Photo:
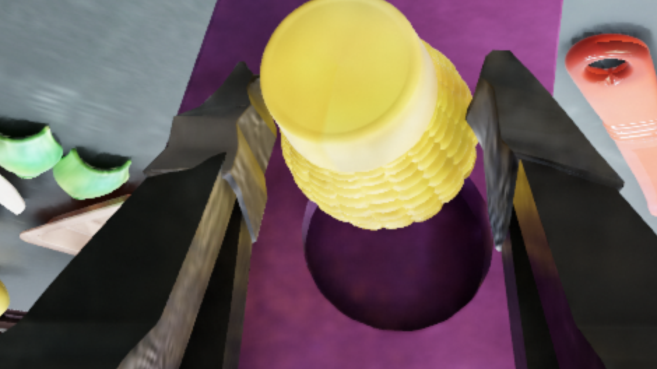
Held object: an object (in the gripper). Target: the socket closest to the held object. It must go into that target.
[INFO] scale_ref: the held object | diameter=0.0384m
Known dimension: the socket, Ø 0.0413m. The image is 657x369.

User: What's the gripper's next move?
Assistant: Swing the object's back end 12° right and 8° to the far side, pivoting on its leading end. Shift the object 5.2 mm right and 14.2 mm to the near side. Then slide it straight in.
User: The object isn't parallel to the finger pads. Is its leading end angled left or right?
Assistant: right
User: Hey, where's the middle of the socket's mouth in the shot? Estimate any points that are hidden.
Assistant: (397, 232)
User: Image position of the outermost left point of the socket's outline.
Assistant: (302, 218)
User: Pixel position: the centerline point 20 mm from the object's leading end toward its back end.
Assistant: (364, 105)
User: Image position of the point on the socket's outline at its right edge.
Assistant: (494, 246)
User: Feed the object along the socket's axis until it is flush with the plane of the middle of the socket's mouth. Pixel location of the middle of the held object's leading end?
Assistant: (382, 167)
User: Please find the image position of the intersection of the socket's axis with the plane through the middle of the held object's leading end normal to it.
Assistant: (402, 207)
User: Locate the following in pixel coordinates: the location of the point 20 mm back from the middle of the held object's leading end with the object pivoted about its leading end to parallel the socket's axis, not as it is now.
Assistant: (389, 93)
